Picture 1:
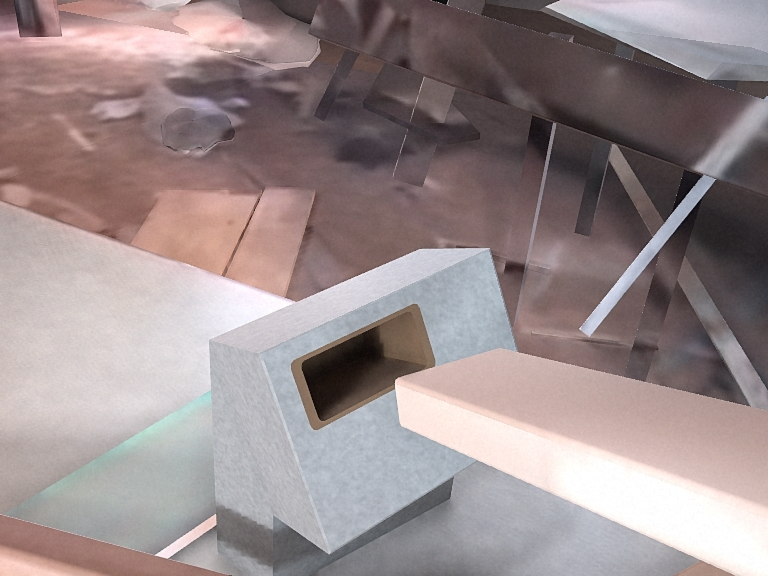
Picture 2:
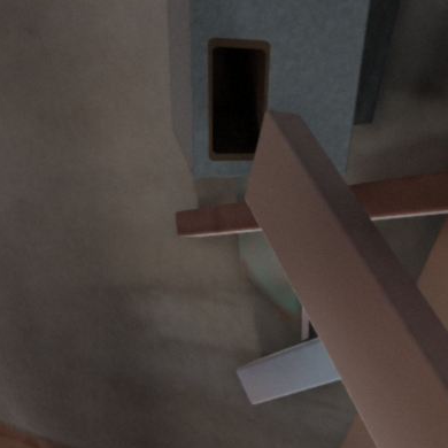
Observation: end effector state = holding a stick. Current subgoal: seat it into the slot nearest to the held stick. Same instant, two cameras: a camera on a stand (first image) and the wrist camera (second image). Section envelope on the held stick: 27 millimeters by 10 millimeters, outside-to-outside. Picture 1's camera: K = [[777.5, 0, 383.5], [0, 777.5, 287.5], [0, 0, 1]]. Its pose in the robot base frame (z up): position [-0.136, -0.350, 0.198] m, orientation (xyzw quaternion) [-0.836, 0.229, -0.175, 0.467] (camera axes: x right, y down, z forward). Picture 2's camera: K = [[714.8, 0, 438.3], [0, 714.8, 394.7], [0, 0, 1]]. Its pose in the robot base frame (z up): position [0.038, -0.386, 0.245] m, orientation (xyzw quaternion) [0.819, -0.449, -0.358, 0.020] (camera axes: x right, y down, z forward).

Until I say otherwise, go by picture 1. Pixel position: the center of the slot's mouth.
(367, 364)

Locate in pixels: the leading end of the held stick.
(453, 385)

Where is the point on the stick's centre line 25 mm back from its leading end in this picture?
(537, 413)

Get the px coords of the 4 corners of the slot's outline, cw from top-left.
(299, 362), (411, 309), (428, 366), (320, 423)

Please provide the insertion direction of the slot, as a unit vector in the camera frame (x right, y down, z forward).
[-0.53, -0.04, 0.85]

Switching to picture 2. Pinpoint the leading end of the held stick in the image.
(272, 158)

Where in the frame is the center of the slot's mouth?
(238, 103)

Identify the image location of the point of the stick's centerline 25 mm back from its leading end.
(303, 210)

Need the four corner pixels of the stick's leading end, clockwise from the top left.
(265, 109), (301, 115), (277, 202), (243, 199)

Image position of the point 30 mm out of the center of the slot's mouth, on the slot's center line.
(266, 152)

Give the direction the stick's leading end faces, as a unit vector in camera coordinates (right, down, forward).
[-0.45, -0.71, 0.54]

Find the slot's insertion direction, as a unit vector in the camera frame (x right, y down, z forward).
[-0.42, -0.69, 0.59]

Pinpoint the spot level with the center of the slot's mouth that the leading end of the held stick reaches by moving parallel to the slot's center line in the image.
(239, 102)

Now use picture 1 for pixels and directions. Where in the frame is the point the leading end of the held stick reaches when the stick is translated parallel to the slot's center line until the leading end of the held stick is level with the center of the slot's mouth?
(368, 365)

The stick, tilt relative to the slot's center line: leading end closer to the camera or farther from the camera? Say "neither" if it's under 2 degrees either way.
neither

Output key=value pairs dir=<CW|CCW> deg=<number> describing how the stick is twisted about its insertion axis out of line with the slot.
dir=CW deg=10

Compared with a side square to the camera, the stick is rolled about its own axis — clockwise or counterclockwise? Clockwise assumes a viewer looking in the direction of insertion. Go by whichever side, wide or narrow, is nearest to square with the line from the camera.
Counterclockwise

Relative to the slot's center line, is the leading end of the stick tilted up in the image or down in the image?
Up

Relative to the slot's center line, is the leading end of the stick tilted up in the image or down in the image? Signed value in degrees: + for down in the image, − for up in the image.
-3

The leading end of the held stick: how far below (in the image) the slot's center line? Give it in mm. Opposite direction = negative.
+0.2

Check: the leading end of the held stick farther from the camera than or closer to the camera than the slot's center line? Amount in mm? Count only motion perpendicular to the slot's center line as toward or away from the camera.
0.4 mm farther

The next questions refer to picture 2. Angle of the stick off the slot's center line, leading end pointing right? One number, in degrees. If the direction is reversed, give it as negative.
-1
